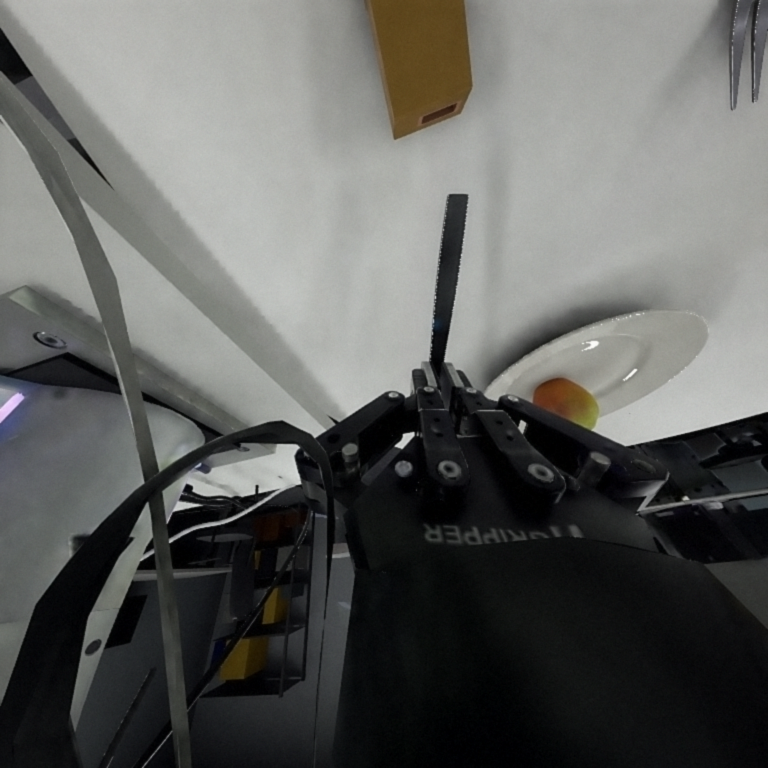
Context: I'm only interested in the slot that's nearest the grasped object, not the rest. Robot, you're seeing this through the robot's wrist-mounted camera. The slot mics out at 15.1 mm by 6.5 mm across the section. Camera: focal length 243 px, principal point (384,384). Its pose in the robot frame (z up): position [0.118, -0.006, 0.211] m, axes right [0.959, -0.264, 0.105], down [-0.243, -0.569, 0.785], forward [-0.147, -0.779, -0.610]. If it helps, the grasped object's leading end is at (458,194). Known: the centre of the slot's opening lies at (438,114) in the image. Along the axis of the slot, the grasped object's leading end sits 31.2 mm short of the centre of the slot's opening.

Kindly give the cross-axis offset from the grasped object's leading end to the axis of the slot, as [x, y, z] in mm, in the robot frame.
[-3.3, -0.5, -0.9]
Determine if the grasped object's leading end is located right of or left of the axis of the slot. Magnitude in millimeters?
right, 3.4 mm
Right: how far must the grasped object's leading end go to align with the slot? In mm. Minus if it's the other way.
-3.4
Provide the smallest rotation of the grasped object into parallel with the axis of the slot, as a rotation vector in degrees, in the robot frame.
[-4, 8, 15]
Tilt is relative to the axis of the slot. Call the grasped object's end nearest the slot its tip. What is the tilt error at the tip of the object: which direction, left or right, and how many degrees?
Right, 17.5°
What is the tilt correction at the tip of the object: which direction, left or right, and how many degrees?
Left, 17.5°
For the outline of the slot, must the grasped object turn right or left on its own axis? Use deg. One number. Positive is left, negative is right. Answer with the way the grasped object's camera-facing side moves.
-0.3
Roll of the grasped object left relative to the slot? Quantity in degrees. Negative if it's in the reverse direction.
+0.3
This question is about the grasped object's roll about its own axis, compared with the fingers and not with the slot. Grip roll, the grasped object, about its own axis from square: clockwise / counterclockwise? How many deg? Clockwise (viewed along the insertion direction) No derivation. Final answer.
clockwise, 0.7°
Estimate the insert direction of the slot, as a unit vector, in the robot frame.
[0.00, 0.88, -0.47]
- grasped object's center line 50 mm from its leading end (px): (444,301)
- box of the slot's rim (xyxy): [421, 102, 457, 124]
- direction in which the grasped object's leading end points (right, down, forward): [0.01, -0.88, -0.48]
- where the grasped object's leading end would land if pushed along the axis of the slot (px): (446,109)
